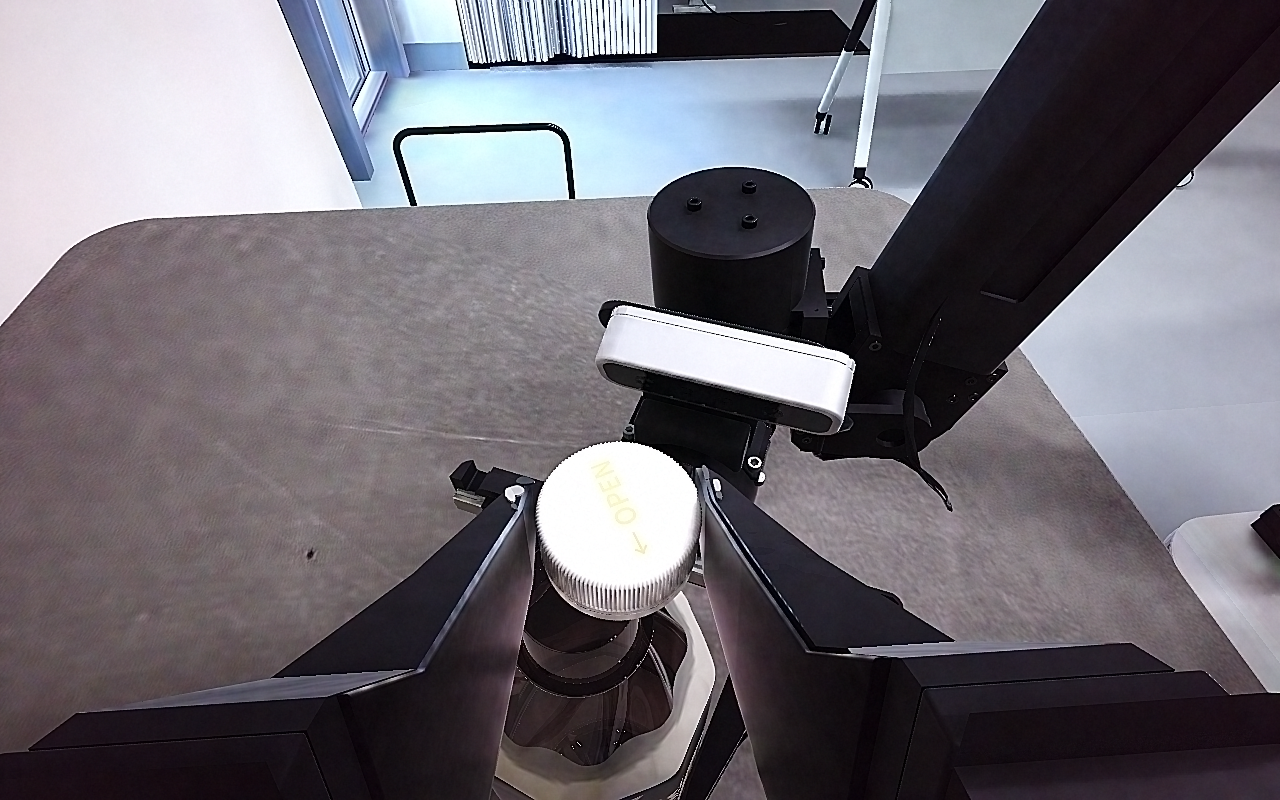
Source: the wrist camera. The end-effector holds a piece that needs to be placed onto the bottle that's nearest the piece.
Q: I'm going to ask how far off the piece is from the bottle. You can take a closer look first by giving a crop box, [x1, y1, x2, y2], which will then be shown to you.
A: [390, 390, 740, 740]
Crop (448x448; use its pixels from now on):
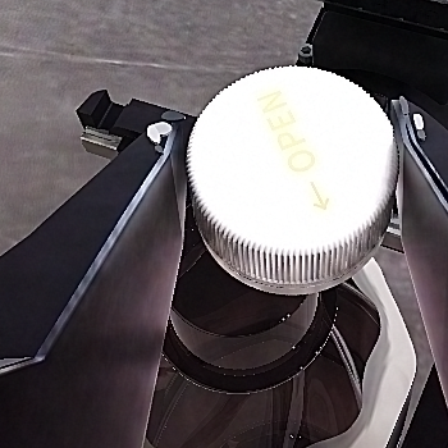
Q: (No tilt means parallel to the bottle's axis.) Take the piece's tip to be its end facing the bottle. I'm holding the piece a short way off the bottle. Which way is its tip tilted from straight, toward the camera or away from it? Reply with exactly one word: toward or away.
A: away
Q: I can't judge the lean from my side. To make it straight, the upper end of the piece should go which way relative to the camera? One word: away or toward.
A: away
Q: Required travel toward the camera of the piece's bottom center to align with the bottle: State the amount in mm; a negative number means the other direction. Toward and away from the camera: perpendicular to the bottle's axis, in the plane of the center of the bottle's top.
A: 5.7
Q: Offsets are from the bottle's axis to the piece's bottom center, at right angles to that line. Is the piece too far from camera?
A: Yes
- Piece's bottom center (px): (293, 198)
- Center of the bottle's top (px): (238, 255)
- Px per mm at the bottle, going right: 6.6
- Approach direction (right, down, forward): [-0.01, 0.67, 0.74]
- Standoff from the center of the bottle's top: 5.2 mm
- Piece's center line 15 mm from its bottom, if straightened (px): (292, 145)
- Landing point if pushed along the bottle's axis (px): (294, 215)
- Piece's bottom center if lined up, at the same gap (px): (235, 240)
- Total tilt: 3°
